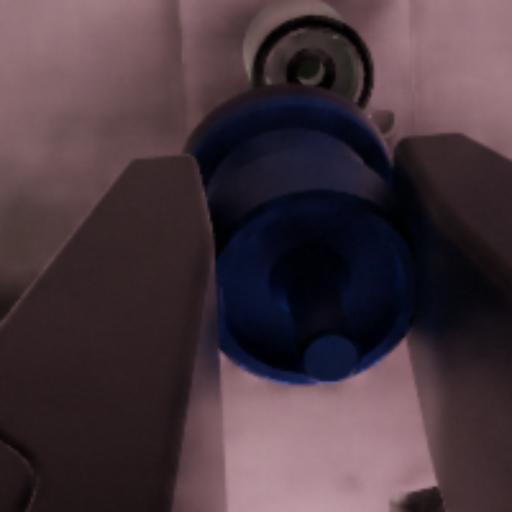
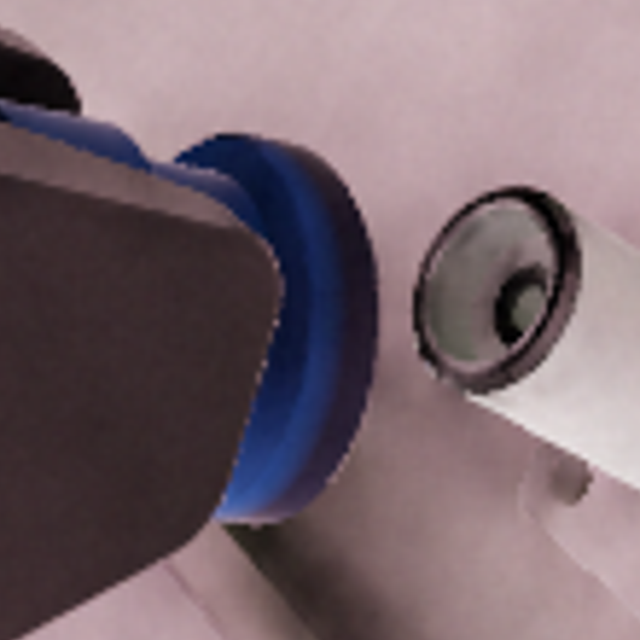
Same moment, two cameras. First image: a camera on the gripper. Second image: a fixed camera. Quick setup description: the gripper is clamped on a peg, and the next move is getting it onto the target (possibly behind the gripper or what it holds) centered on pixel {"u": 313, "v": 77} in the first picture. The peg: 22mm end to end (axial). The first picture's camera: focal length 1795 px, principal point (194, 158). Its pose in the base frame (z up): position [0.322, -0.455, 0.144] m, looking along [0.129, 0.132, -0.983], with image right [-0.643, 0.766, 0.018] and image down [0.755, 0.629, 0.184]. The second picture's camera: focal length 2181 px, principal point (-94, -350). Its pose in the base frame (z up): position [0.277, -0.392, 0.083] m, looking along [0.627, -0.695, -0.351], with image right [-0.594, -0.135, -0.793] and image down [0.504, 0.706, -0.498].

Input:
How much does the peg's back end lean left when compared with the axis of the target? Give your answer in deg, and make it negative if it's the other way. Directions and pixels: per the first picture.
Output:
-3
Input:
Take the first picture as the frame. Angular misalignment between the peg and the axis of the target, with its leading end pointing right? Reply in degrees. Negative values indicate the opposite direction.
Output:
-3
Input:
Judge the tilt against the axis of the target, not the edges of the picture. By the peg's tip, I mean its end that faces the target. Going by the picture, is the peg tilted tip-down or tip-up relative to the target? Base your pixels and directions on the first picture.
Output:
tip-up
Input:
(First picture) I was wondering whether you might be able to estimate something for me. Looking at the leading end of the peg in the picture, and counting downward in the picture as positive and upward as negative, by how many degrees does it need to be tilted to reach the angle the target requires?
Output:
+15°
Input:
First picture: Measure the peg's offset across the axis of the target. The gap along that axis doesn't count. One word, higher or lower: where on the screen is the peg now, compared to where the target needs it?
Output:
lower
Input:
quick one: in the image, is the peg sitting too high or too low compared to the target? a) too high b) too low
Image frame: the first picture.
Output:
b
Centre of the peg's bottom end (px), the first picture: (282, 180)
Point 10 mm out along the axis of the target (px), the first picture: (326, 99)
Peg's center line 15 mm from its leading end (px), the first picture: (313, 293)
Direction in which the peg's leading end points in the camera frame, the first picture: [-0.07, -0.43, 0.90]
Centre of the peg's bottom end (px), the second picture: (273, 329)
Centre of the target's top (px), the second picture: (486, 283)
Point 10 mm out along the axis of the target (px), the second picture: (298, 176)
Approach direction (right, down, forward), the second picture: [0.79, 0.50, 0.35]
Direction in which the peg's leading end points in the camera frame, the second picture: [0.89, 0.25, 0.38]
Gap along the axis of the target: 5 mm
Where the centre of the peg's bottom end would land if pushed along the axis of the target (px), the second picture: (370, 380)
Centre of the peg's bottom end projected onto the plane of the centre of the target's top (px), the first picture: (277, 165)
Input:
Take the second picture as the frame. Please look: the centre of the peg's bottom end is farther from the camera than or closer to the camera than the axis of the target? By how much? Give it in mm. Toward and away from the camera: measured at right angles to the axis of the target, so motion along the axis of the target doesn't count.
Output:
4 mm farther
